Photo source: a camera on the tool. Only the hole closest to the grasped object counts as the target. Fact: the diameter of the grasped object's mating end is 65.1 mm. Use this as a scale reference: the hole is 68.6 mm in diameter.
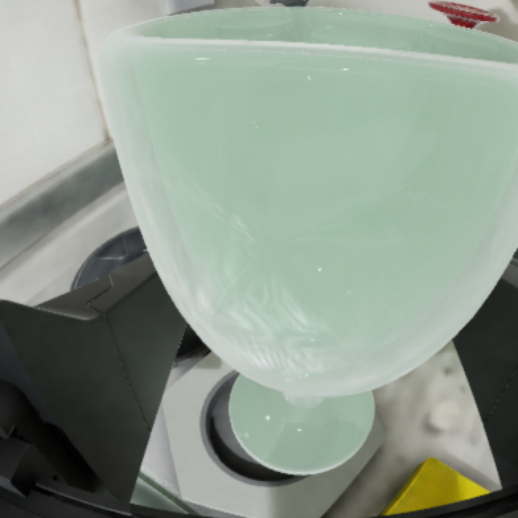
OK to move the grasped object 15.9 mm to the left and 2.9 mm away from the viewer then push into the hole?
No. Tilt the grasped object's top 5 deg toward the viewer, pivoting on its bottom. Then make that move, and slide it straight in.
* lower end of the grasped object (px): (301, 408)
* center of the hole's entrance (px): (269, 420)
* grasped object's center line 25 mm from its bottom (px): (305, 384)
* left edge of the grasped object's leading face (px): (229, 407)
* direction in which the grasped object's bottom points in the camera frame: [0.01, 0.83, 0.56]
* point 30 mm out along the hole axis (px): (266, 403)
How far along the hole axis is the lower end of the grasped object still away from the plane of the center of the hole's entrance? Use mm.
Hard to tell from this far: probably 13 to 34 mm. A closer look would help.
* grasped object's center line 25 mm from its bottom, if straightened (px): (304, 389)
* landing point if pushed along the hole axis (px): (299, 425)
